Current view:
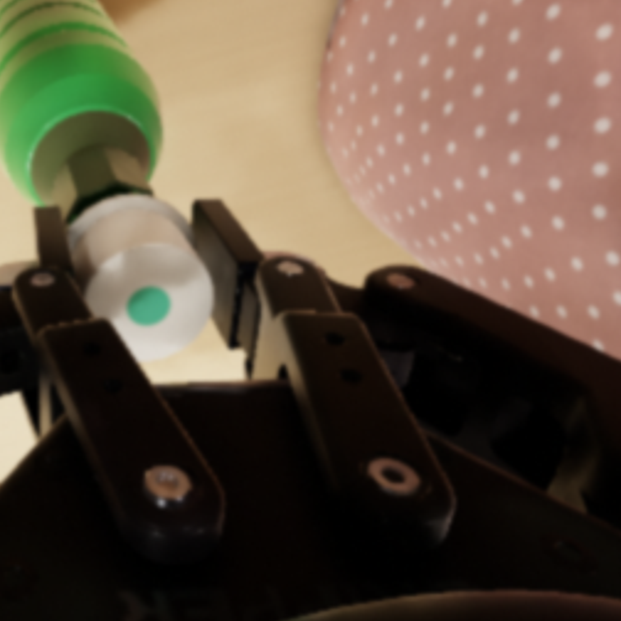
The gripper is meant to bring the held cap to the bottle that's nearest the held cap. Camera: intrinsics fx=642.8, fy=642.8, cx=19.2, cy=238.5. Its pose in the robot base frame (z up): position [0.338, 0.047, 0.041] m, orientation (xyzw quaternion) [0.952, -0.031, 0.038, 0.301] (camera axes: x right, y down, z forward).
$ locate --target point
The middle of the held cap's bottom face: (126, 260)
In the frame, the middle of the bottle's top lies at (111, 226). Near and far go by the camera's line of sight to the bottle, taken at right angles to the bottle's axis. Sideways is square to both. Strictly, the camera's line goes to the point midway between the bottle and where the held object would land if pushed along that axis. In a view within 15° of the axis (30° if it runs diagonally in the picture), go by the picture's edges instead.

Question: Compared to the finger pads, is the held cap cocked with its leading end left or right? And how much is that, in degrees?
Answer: 2° left
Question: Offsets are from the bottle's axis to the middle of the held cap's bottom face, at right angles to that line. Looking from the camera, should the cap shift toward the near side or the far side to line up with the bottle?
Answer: Far side
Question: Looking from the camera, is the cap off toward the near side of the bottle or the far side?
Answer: Near side
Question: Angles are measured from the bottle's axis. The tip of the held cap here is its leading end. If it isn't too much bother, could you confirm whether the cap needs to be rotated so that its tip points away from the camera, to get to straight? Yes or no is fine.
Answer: No
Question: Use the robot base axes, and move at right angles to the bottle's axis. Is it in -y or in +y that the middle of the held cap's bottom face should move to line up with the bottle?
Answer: -y
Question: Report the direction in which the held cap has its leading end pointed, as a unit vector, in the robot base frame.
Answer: [0.02, -0.19, -0.98]
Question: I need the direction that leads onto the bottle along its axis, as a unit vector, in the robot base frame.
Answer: [0.00, 0.00, -1.00]
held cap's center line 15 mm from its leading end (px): (140, 288)
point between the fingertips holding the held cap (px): (123, 236)
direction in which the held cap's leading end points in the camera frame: [-0.07, -0.41, 0.91]
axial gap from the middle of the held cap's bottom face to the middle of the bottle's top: 19.2 mm
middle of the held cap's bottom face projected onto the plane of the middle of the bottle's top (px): (110, 218)
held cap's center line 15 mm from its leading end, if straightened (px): (140, 298)
